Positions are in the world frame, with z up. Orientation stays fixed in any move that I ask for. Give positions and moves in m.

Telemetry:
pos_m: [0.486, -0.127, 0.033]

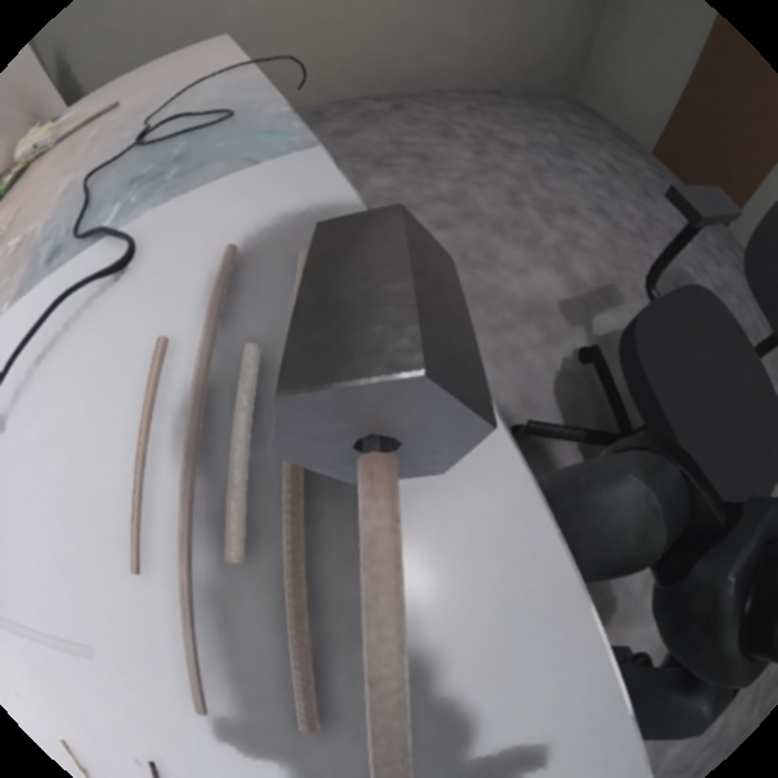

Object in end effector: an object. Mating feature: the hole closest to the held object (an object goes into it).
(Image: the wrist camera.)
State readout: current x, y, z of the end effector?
[0.486, -0.127, 0.033]
